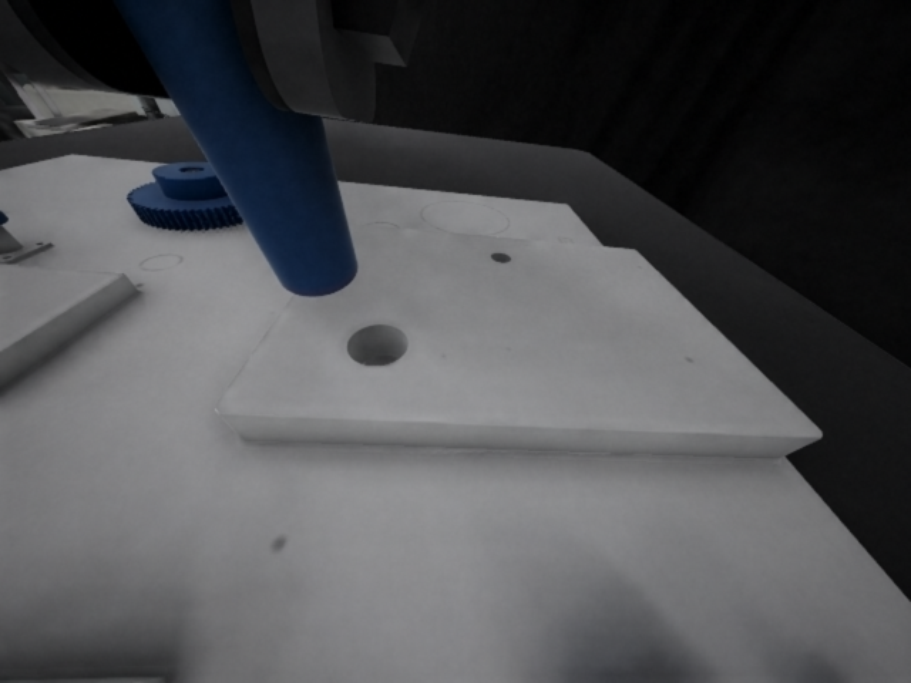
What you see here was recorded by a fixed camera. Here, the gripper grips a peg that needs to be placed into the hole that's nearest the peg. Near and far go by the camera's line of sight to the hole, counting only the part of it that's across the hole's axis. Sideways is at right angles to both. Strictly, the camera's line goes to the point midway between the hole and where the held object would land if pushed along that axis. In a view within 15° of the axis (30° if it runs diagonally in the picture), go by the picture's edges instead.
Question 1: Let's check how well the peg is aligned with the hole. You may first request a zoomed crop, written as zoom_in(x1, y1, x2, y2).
zoom_in(0, 0, 560, 560)
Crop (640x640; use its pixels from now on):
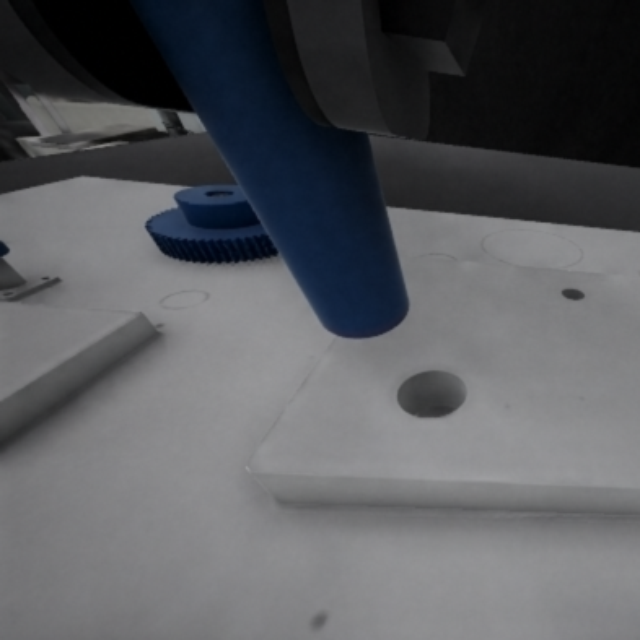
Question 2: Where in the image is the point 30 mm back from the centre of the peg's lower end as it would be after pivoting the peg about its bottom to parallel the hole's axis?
(307, 91)
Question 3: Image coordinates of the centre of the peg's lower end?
(365, 308)
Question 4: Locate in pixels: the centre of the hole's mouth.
(432, 392)
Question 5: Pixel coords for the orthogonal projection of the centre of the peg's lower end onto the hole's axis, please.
(420, 303)
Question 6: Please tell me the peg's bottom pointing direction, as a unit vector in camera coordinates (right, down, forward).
[-0.10, 0.54, 0.84]
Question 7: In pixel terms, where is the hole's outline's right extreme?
(466, 386)
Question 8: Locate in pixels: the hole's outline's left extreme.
(397, 398)
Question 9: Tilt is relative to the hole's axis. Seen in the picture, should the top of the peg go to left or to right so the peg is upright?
right
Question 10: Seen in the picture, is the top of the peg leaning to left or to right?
left
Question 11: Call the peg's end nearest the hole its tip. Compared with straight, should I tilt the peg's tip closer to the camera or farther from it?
Closer to the camera.
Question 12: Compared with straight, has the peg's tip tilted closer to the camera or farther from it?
Farther from the camera.
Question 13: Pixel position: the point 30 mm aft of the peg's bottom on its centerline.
(282, 102)
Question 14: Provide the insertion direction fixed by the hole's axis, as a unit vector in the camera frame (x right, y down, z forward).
[-0.10, 0.72, 0.69]
